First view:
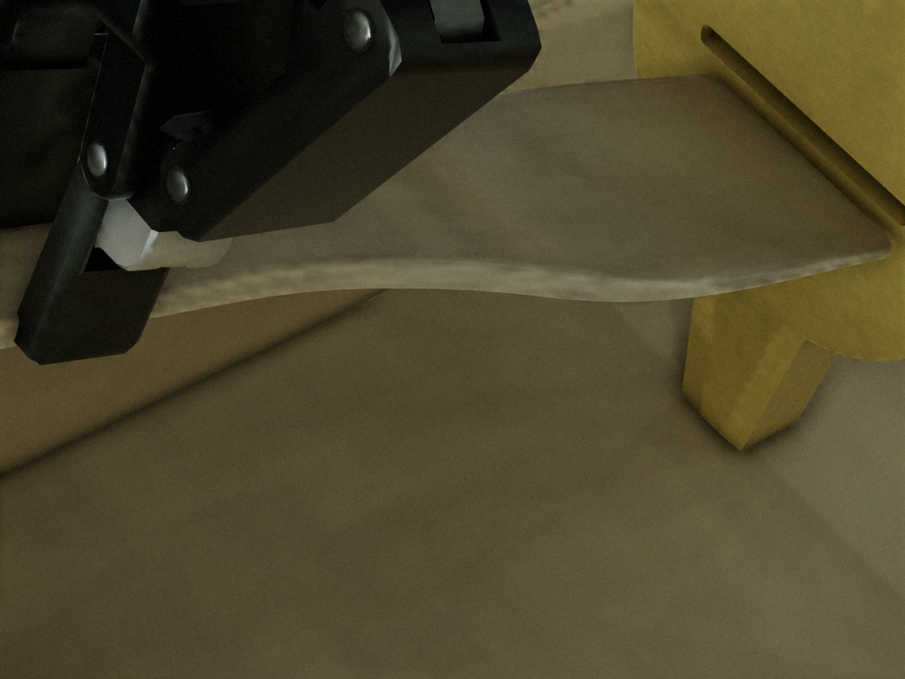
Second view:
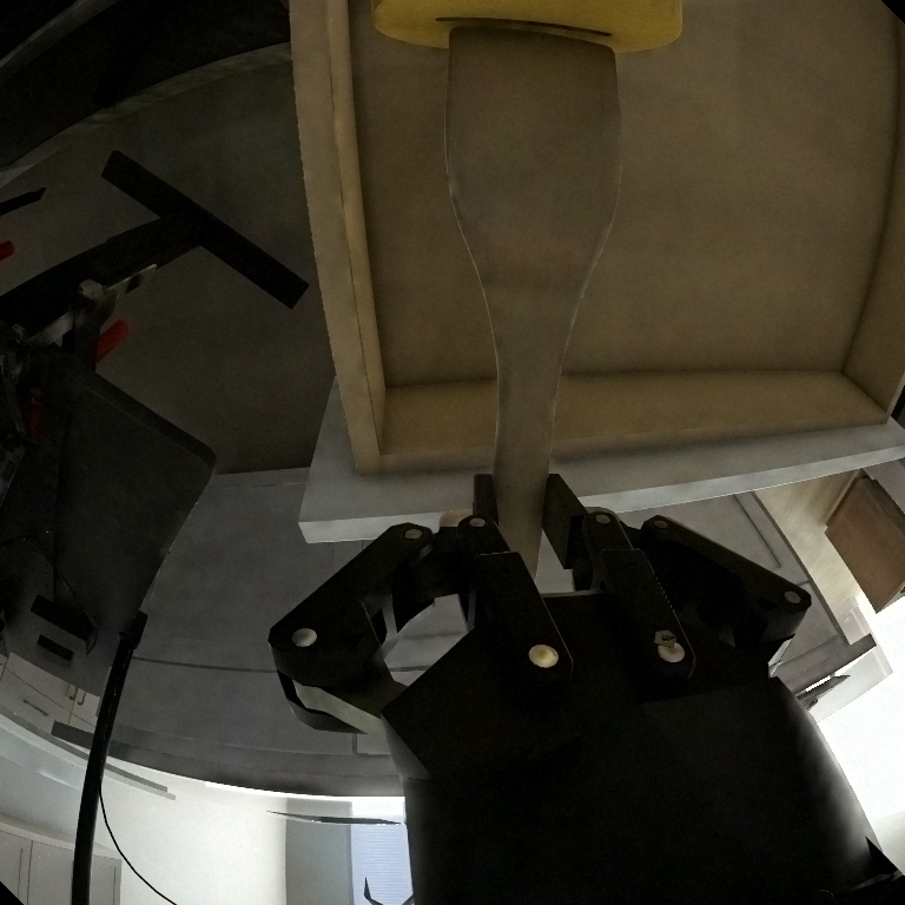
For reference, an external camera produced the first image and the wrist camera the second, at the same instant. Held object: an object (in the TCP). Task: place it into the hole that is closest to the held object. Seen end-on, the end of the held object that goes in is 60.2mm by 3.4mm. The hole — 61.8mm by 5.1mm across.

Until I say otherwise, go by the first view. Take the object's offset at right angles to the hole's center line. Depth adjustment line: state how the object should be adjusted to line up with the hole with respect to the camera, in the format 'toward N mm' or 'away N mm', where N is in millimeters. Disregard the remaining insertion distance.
toward 3.1 mm
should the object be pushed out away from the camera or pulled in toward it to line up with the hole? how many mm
pulled in toward the camera, 3.1 mm
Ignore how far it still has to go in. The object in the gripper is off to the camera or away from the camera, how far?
Away from the camera, 3.1 mm.
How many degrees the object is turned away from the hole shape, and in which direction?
3° counterclockwise
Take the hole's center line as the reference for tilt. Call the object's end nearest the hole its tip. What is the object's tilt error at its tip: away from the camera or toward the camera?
The tip is off by 11° away from the camera.
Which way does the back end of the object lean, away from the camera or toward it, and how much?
Toward the camera, 11 degrees.
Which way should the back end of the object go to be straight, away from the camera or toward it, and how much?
Away from the camera, 11 degrees.
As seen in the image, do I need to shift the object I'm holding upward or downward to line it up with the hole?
upward
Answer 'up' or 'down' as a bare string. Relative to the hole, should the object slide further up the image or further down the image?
up
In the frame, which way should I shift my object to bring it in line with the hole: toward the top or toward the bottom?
top
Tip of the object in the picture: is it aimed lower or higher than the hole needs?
lower
